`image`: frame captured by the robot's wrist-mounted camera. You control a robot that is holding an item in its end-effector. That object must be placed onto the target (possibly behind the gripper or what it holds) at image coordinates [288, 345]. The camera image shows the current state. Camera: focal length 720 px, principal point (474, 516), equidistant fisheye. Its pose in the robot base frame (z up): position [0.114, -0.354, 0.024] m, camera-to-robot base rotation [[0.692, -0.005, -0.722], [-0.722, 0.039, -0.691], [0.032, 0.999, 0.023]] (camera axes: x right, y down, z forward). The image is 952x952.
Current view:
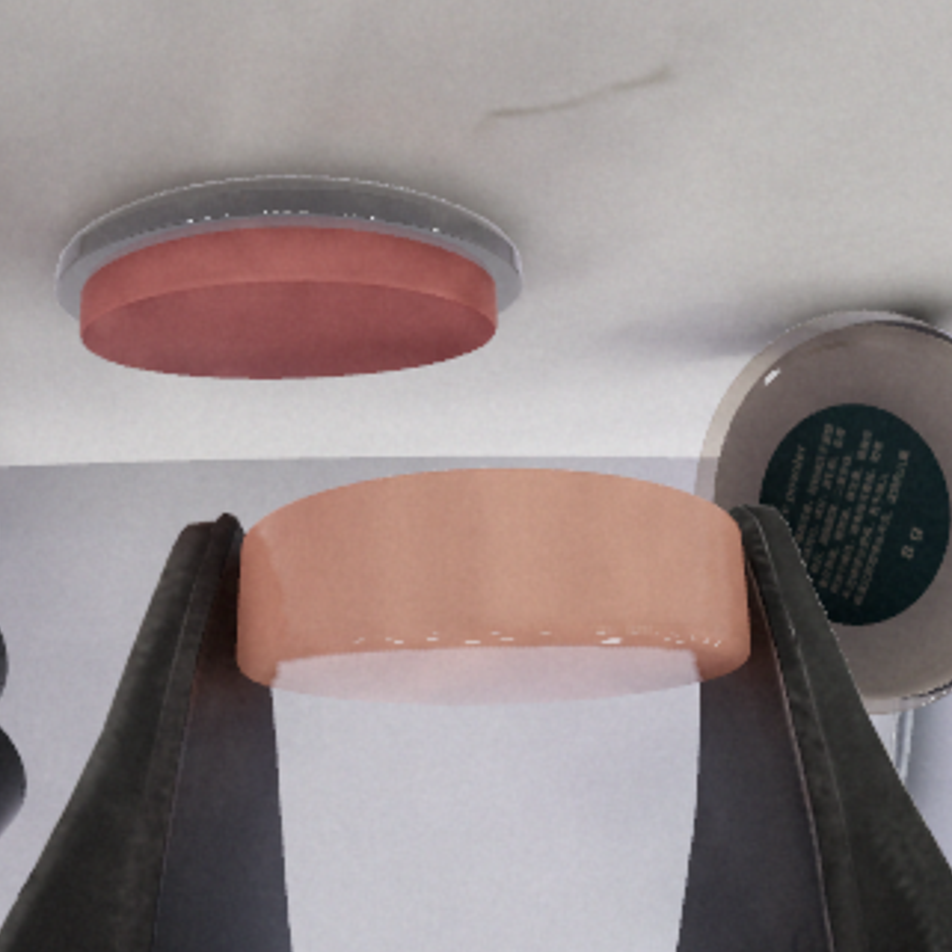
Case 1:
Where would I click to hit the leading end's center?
(491, 565)
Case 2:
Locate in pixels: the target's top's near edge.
(249, 283)
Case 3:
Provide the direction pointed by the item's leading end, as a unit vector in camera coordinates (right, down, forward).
[-0.01, -0.94, 0.34]
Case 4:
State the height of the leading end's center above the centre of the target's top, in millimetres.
26
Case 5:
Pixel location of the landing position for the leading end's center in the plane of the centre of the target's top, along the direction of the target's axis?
(484, 337)
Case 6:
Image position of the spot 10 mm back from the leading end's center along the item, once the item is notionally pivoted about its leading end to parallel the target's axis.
(494, 651)
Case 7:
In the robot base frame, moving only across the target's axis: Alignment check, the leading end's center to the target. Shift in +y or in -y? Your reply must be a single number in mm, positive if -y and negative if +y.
-17
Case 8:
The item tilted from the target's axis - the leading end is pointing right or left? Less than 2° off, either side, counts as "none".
right
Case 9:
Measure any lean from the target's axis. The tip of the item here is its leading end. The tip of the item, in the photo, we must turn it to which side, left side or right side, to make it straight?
left
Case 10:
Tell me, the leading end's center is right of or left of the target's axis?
right
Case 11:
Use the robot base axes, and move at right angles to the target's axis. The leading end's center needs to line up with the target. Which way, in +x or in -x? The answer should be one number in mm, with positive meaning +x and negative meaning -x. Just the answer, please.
-15
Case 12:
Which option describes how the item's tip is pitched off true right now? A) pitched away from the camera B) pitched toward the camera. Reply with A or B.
A
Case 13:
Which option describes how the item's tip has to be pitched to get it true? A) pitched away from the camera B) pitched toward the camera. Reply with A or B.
B
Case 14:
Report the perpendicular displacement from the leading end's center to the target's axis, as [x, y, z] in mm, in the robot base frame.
[-14.9, 17.2, 0.0]
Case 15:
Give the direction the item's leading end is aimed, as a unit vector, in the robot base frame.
[-0.25, -0.26, -0.93]
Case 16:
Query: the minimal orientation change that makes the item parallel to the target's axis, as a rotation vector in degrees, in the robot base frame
[15, -15, 0]
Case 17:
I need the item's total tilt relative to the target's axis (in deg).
21
